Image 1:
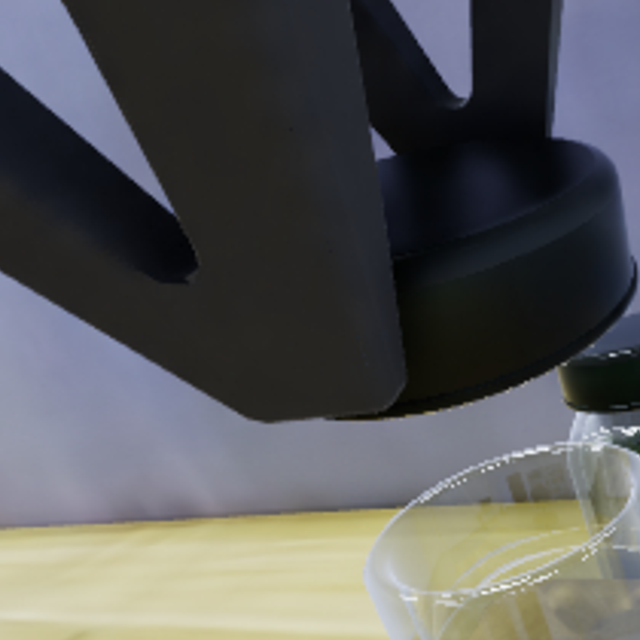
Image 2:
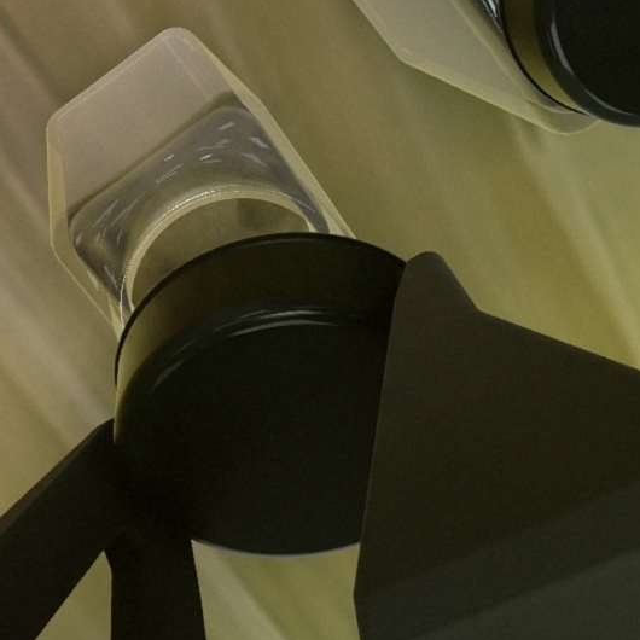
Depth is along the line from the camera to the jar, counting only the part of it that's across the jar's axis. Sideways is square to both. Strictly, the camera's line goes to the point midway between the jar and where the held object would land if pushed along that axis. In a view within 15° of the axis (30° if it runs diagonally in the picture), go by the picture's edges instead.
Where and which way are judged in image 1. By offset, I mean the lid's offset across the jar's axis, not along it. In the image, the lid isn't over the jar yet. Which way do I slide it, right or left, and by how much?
Left, 1.4 mm
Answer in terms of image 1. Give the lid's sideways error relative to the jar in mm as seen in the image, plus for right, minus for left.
+1.4 mm
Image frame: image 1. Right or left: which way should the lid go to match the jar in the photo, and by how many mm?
Left, 1.4 mm
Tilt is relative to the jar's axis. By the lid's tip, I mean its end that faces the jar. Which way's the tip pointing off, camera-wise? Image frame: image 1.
Away from the camera.
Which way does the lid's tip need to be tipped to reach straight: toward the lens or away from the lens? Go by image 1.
Toward the lens, by 18°.
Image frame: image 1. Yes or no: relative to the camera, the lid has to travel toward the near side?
Yes
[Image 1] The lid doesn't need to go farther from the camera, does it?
No, it doesn't.
